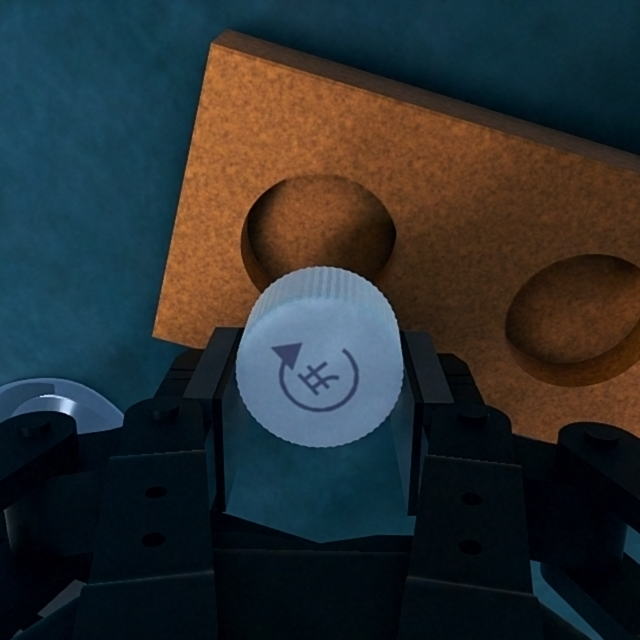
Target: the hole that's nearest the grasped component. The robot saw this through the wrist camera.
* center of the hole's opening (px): (318, 249)
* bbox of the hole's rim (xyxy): [240, 173, 397, 317]

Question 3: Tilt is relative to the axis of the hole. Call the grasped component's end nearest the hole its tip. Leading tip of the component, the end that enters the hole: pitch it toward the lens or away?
Toward the lens

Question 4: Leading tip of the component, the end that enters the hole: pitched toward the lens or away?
Away
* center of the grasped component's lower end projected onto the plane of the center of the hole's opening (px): (327, 287)
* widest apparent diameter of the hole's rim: 158 px
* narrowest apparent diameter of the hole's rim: 144 px

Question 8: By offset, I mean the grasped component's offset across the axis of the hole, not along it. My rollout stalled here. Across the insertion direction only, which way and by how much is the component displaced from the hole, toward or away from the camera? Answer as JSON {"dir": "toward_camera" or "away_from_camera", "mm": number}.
{"dir": "away_from_camera", "mm": 9.5}

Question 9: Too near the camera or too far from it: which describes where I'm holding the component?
Too far from it.
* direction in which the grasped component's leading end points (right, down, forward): [0.04, -0.35, 0.94]
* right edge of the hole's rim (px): (397, 258)

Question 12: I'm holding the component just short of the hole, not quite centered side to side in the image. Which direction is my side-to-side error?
Rightward.

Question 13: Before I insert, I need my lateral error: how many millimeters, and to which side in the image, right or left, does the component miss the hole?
3.0 mm, right
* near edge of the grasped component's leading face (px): (331, 266)
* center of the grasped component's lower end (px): (322, 339)
